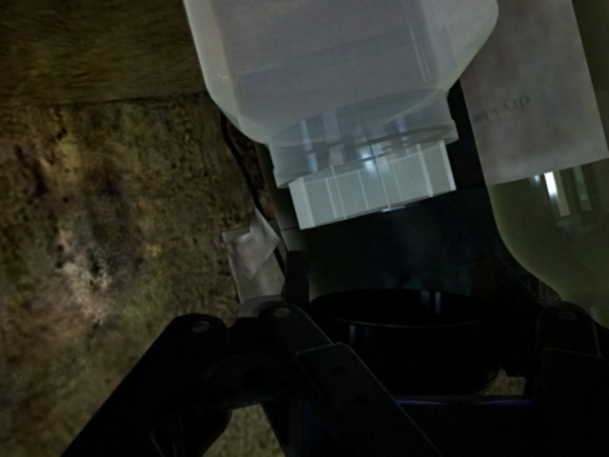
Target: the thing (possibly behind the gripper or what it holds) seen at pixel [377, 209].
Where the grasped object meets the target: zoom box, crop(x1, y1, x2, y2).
crop(260, 157, 560, 457)
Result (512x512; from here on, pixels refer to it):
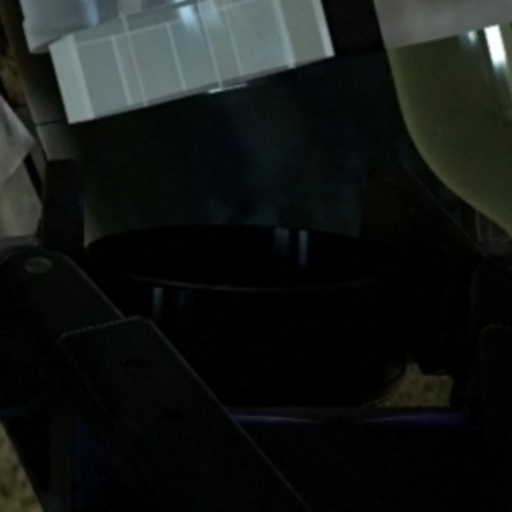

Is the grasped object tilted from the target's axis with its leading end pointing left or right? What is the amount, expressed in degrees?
Right, 14°

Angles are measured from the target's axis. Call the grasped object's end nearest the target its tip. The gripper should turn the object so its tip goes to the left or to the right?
So the tip goes to the left.

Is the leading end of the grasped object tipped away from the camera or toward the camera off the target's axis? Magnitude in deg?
0°
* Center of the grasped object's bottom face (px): (238, 251)
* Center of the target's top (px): (200, 89)
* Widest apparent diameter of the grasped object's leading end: 328 px
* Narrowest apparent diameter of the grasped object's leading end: 67 px
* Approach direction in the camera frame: [-0.25, -0.97, -0.02]
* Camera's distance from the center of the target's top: 15.9 cm
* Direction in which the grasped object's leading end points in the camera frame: [-0.01, -1.00, -0.06]
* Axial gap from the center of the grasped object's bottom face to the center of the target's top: 28.7 mm
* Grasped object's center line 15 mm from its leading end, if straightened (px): (260, 334)
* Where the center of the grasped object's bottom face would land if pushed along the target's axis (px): (197, 90)
